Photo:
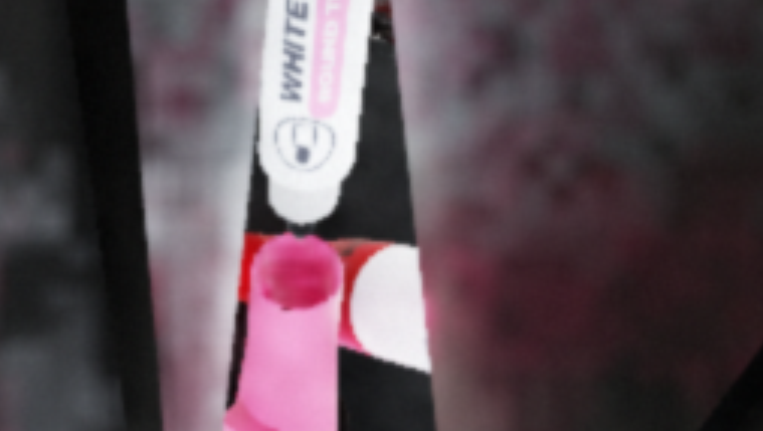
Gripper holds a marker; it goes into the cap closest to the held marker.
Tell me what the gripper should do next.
It's lined up and straight, so guide it straight in.

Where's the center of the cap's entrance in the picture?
(297, 271)

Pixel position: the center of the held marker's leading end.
(299, 236)

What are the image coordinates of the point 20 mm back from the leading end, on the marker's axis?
(308, 123)

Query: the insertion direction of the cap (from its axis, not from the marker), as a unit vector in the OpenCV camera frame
[-0.08, 0.73, 0.68]

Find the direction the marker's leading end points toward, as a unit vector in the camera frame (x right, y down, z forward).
[-0.08, 0.73, 0.68]

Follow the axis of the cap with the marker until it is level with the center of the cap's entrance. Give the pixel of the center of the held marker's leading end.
(297, 270)
